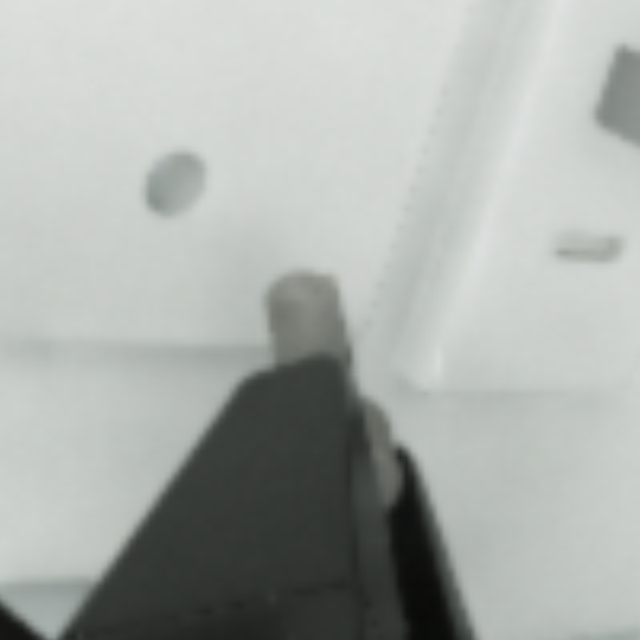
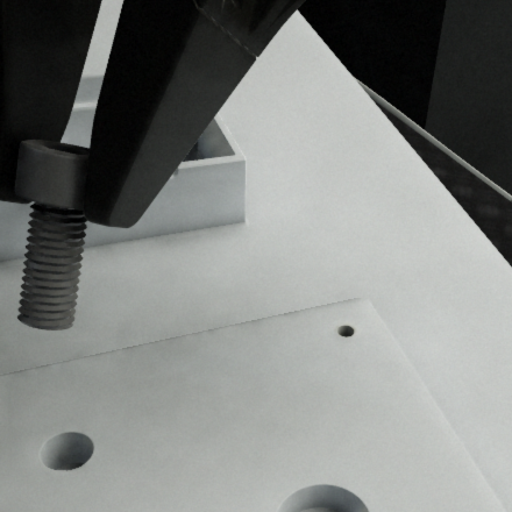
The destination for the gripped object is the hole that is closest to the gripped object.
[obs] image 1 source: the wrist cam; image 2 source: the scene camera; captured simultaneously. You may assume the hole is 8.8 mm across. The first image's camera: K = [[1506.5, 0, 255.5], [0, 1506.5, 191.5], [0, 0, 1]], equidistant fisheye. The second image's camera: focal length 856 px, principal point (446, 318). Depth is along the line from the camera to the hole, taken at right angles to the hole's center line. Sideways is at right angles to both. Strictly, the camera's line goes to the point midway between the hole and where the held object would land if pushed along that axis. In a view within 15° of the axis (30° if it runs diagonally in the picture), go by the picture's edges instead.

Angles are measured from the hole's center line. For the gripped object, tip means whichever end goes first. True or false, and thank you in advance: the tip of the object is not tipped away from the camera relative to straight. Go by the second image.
True
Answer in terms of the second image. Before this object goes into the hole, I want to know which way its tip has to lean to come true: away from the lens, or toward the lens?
Away from the lens
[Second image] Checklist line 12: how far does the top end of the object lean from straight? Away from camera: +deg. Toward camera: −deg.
23°
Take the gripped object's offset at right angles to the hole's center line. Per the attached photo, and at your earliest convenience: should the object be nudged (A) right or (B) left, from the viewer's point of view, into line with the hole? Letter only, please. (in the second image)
B
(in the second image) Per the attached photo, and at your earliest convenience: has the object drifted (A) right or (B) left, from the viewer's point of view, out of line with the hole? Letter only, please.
A
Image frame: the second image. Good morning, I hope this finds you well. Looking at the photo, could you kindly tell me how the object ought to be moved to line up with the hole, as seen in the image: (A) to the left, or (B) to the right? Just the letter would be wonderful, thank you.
A
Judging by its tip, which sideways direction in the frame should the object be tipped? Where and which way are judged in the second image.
Right
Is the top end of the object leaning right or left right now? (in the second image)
Right
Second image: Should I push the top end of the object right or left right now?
Left
